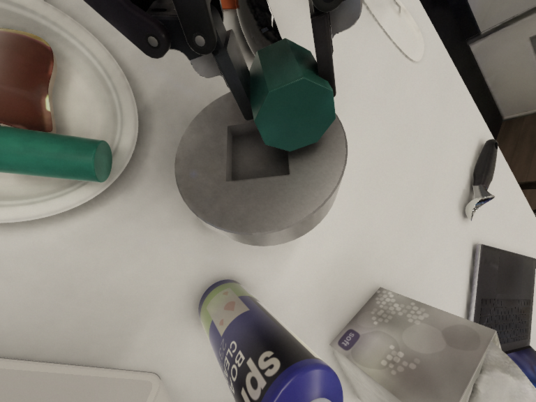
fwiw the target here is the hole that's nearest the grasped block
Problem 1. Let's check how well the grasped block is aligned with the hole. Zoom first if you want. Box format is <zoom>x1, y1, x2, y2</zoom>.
<zoom>180, 0, 400, 220</zoom>
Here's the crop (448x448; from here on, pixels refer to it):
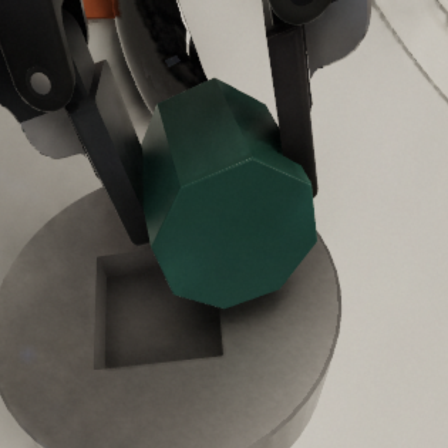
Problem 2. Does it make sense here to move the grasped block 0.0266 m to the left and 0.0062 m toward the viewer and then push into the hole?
Not yet. Swing the grasped block's back end 8.1 degrees to the right and 11.8 degrees toward the viewer, pivoting on its leading end. Twist it 9.4 degrees clockwise, as seen from its back end. Then make that move, and push it straight in.
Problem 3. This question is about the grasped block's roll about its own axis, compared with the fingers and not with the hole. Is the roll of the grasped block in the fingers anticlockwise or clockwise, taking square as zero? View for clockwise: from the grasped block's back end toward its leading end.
Anticlockwise
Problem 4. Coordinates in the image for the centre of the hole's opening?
[155, 302]
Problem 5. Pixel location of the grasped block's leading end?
[235, 253]
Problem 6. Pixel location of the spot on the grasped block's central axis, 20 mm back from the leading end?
[218, 194]
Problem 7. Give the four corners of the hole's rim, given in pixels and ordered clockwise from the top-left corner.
[96, 256], [213, 240], [223, 355], [93, 370]
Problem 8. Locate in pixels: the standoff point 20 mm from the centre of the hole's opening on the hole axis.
[140, 260]
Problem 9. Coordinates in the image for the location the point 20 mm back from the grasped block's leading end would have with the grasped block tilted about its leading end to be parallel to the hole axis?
[232, 202]
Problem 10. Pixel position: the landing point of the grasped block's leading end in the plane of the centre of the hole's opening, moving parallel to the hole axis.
[236, 267]
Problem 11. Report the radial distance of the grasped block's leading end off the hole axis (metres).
0.0273
